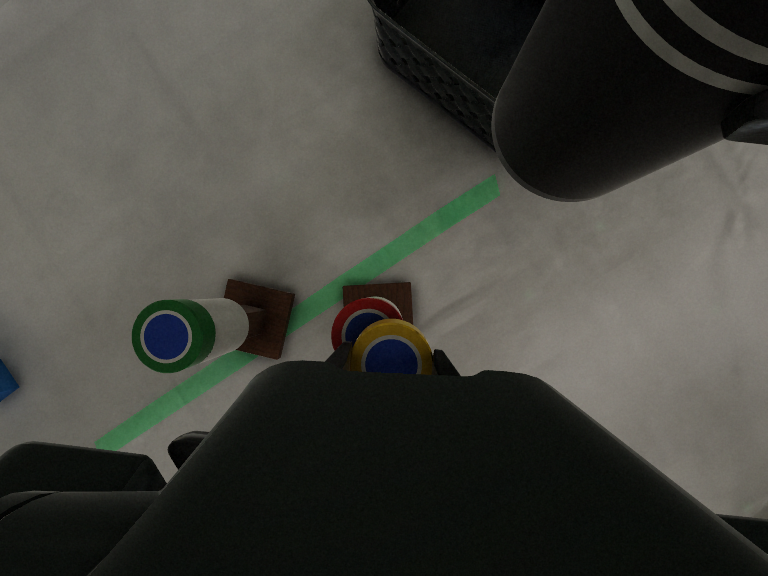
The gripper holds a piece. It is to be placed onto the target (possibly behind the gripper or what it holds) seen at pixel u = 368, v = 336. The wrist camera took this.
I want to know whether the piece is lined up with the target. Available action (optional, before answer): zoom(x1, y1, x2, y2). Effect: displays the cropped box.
zoom(300, 250, 540, 490)
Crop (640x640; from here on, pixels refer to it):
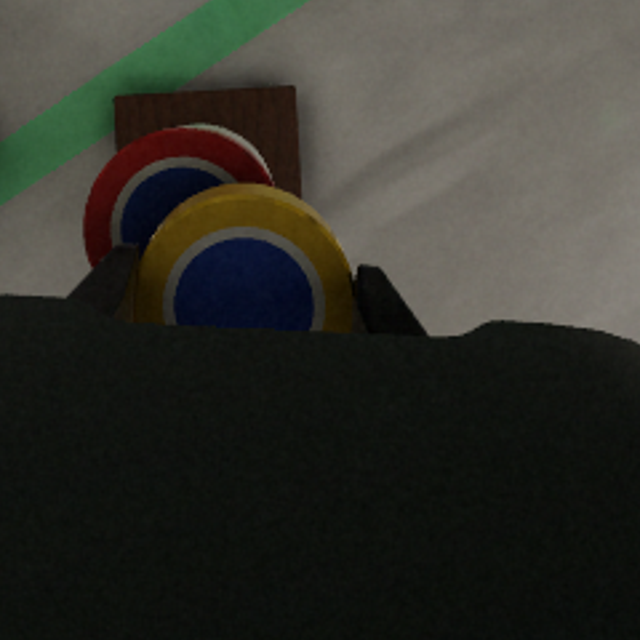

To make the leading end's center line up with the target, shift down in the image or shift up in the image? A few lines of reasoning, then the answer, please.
Leading end at (244, 285), target at (182, 229)
Gap along the axis ≈ 3.7 mm
Pushed straight on, it lands at (244, 280)
Its miss has a component of 50.9 px down in the image
Scale that way ≈ 5.02 px/mm
Offset = 50.9 / 5.02 = 10.1 mm
=> Up
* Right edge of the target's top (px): (284, 230)
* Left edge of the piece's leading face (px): (141, 284)
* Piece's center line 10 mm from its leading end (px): (243, 301)
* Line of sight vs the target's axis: 10°
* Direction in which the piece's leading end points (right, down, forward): [0.03, -0.07, 1.00]
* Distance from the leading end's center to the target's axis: 16.0 mm
